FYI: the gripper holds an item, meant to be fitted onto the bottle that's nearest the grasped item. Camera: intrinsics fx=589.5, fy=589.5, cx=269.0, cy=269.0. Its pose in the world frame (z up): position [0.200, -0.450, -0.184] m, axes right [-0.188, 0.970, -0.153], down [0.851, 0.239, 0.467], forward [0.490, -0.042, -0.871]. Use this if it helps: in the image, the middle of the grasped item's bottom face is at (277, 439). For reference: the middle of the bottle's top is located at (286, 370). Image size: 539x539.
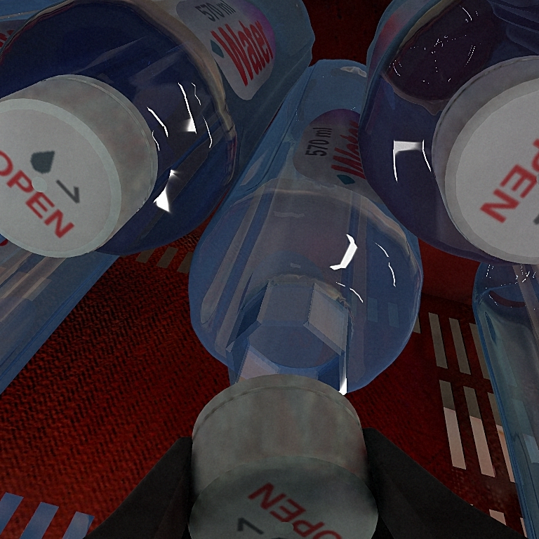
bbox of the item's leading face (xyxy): [192, 372, 360, 497]
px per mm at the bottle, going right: 4.8
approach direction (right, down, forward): [0.15, -0.47, 0.87]
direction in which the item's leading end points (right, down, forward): [-0.05, -0.48, 0.88]
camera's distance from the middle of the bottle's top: 12.5 cm
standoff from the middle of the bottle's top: 0.0149 m
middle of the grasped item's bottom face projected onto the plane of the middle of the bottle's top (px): (287, 389)
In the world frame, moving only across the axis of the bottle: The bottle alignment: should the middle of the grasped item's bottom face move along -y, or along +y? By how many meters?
0.0012 m -y
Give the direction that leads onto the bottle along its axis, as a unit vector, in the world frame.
[0.00, 0.00, -1.00]
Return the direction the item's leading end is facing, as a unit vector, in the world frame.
[0.03, -0.20, -0.98]
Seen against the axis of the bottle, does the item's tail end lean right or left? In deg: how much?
12° right
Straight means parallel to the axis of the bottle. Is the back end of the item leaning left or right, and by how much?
Right, 12°
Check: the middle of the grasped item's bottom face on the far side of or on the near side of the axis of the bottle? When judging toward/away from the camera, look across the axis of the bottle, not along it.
far side
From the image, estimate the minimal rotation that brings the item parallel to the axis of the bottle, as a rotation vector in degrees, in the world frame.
[11, 2, 0]
